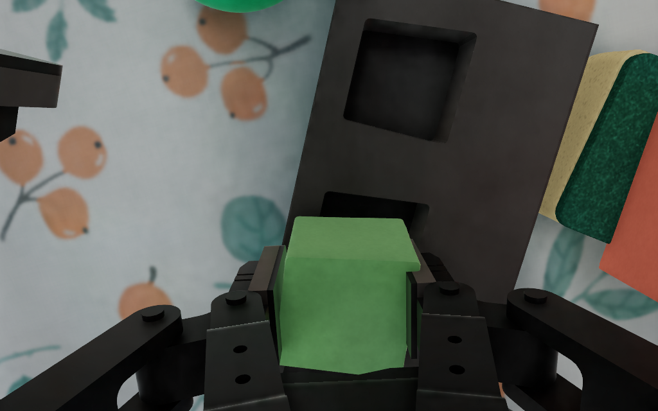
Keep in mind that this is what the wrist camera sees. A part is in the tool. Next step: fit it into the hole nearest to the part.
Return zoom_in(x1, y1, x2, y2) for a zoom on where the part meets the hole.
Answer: zoom_in(170, 81, 500, 411)
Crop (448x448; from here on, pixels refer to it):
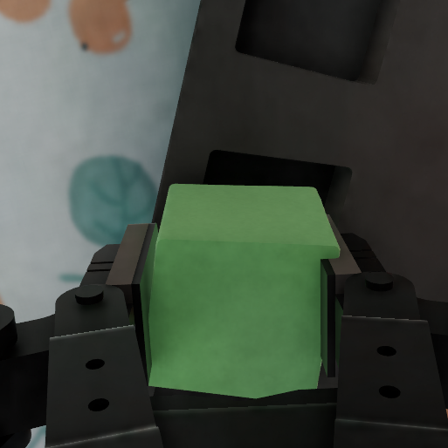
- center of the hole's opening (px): [266, 220]
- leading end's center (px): [234, 247]
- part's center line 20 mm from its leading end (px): [238, 279]
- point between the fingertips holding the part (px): [230, 266]
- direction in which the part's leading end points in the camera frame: [-0.01, -0.26, 0.96]
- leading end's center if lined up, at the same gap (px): [268, 229]
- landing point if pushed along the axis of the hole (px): [234, 238]
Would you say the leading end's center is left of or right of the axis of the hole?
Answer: left
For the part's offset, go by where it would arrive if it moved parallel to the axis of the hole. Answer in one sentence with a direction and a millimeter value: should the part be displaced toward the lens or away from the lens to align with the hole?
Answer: It should be displaced 3 mm toward the lens.
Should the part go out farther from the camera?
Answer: No
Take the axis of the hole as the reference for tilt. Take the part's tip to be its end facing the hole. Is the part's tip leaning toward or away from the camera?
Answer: It's leaning toward the camera.
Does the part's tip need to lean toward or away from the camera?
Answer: It needs to lean away from the camera.
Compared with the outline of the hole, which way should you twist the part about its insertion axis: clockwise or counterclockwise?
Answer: Twist it clockwise.
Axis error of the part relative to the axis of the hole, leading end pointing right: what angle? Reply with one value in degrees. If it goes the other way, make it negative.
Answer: 0
